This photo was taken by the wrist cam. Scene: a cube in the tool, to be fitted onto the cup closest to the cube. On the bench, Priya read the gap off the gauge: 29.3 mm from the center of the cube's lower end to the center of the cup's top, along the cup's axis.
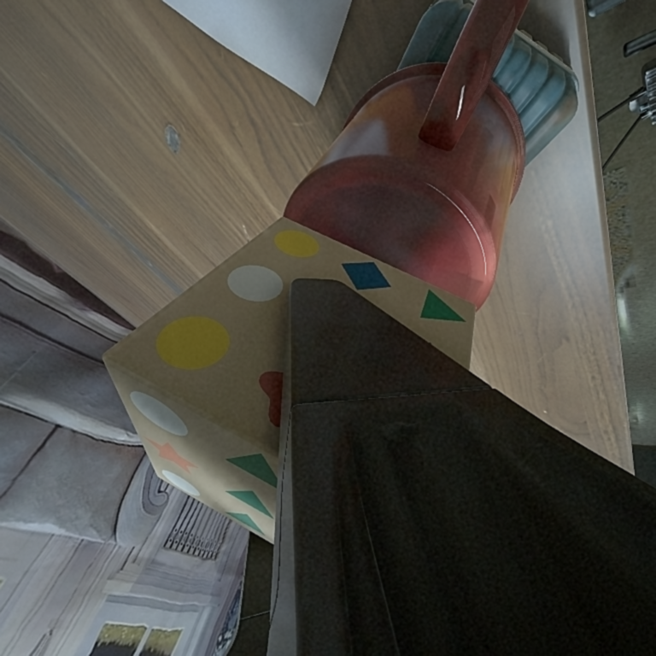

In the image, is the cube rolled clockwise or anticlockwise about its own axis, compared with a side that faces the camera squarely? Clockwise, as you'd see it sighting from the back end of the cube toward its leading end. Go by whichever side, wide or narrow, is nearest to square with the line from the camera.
anticlockwise
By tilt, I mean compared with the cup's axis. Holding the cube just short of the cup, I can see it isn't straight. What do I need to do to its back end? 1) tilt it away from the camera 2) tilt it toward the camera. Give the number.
1
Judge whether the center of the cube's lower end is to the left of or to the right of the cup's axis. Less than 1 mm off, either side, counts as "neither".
neither
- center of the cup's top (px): [375, 270]
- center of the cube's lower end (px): [346, 327]
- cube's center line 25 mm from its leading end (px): [315, 384]
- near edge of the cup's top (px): [423, 170]
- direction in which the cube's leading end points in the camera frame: [0.38, -0.61, 0.69]
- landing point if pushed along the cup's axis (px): [374, 271]
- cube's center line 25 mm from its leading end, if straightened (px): [315, 392]
